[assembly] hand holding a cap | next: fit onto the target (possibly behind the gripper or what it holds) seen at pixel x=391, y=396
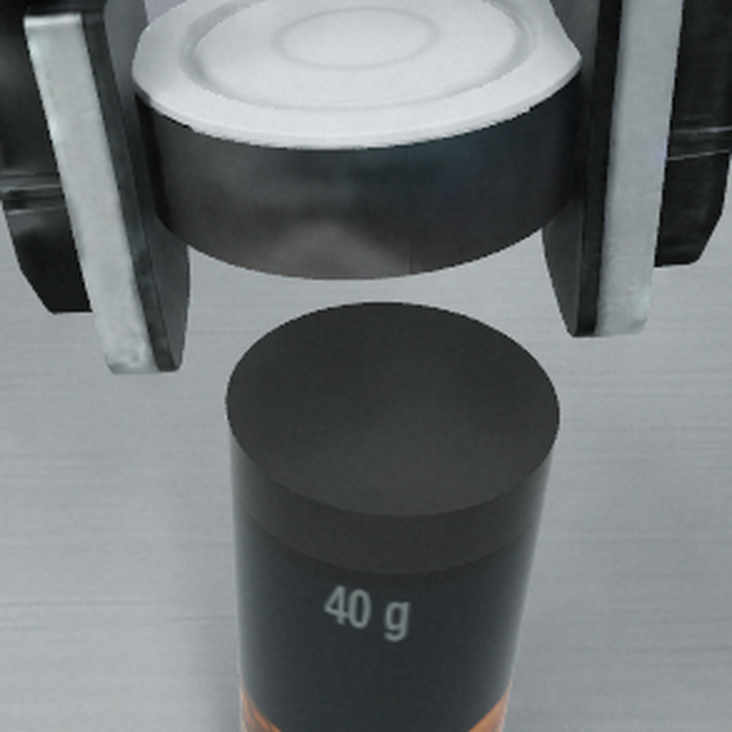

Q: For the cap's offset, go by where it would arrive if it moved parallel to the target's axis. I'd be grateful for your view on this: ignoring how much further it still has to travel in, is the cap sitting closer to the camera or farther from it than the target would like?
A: closer

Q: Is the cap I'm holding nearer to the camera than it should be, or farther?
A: It's nearer than it should be.

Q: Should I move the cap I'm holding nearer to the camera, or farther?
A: I should move it farther.

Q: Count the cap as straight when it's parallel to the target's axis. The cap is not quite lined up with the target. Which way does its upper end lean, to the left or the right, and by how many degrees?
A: To the left, 5°

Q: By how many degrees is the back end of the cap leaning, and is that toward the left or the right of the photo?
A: 5°, toward the left.

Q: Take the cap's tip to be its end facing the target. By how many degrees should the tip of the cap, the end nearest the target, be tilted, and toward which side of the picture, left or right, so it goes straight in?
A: 5° to the left

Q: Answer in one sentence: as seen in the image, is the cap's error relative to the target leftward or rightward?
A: Its error is leftward.

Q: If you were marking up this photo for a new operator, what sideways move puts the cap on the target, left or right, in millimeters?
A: Right, 4.5 mm

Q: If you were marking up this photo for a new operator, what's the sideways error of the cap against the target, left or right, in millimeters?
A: Left, 4.5 mm
